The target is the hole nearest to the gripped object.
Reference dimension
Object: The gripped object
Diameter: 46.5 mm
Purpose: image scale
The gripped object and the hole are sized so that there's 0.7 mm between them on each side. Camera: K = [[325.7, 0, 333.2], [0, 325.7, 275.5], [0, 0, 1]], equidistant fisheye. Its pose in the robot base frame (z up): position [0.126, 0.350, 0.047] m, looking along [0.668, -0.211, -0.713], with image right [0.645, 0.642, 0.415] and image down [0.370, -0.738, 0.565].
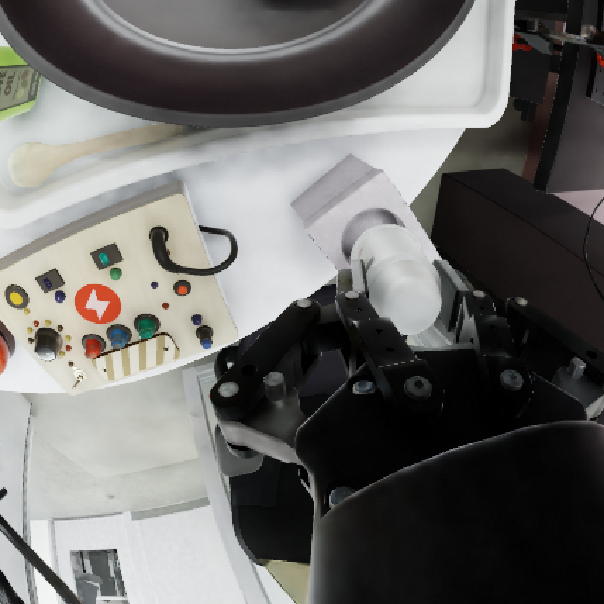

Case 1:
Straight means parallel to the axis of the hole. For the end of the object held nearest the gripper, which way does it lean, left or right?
left

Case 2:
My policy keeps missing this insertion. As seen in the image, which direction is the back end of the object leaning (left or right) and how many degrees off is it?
Left, 6 degrees

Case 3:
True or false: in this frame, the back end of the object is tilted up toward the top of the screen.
True

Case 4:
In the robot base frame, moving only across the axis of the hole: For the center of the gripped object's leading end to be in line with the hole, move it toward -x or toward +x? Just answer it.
-x

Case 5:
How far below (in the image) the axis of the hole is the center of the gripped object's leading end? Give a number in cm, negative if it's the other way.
0.46

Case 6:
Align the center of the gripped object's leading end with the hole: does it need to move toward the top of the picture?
yes

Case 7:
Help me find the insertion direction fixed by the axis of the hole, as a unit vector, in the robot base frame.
[0.41, 0.00, -0.91]

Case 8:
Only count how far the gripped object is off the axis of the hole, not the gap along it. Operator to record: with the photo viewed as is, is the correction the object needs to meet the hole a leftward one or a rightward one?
Leftward

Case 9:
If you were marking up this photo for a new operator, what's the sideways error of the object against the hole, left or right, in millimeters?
Right, 1.6 mm

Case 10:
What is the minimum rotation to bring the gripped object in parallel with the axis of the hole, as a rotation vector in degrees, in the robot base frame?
[-3, 6, -1]

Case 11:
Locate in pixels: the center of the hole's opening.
(375, 242)

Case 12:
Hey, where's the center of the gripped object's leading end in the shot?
(387, 260)

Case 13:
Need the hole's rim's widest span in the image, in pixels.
69 px

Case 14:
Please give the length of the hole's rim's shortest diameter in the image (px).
64 px

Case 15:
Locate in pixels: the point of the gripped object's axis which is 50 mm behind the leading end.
(402, 291)

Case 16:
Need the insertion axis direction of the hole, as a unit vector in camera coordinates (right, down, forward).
[-0.11, -0.37, 0.92]

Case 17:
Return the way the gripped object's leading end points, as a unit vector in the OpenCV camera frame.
[0.00, -0.34, 0.94]

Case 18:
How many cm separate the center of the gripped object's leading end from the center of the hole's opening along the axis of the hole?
Can't tell exactly from this far: about 0.90 to 3.20 cm. A closer look would settle it.

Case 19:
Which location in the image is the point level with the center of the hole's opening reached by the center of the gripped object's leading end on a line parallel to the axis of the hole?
(377, 248)

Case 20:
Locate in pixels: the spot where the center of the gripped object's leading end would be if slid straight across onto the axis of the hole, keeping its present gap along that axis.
(385, 253)
